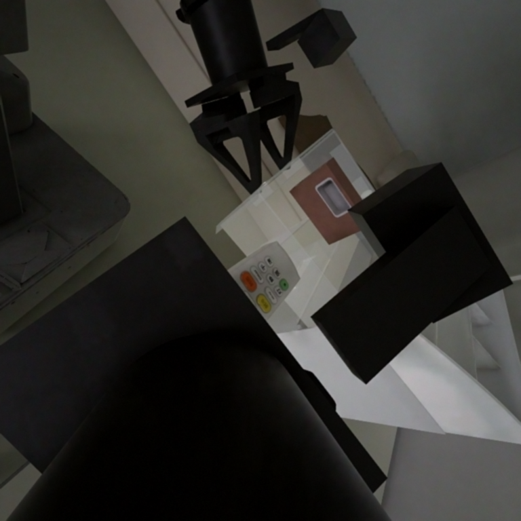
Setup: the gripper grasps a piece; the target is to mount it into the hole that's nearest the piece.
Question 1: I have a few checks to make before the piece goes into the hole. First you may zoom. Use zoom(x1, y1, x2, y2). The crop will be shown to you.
zoom(200, 180, 370, 350)
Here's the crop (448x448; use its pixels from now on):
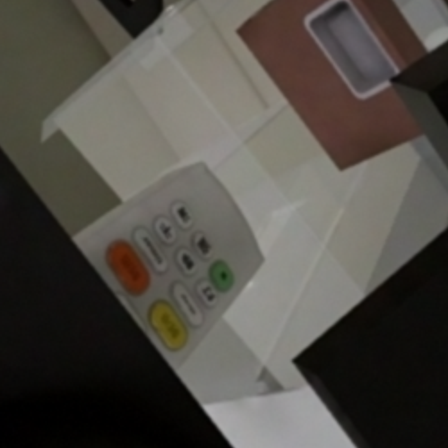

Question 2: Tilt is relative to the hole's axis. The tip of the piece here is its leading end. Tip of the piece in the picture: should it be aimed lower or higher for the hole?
lower
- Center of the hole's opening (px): (351, 48)
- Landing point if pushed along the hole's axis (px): (347, 45)

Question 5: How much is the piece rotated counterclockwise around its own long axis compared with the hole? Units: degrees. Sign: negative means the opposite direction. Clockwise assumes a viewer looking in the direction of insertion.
-5

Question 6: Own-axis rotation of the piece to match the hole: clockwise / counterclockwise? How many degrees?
Counterclockwise, 5 degrees

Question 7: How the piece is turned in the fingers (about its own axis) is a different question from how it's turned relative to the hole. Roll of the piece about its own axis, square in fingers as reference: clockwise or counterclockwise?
Clockwise
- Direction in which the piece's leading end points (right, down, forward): [0.65, -0.56, 0.51]

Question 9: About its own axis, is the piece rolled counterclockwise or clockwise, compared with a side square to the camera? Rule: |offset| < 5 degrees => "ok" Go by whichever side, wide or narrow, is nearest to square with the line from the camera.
Clockwise

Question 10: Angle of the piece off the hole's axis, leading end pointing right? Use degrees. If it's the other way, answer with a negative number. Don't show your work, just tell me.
11

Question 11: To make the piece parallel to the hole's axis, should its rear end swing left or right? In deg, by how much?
Right, 11 degrees
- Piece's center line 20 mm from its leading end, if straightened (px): (194, 249)
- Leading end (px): (223, 210)
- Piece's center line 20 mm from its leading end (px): (183, 247)
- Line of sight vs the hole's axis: 28 degrees
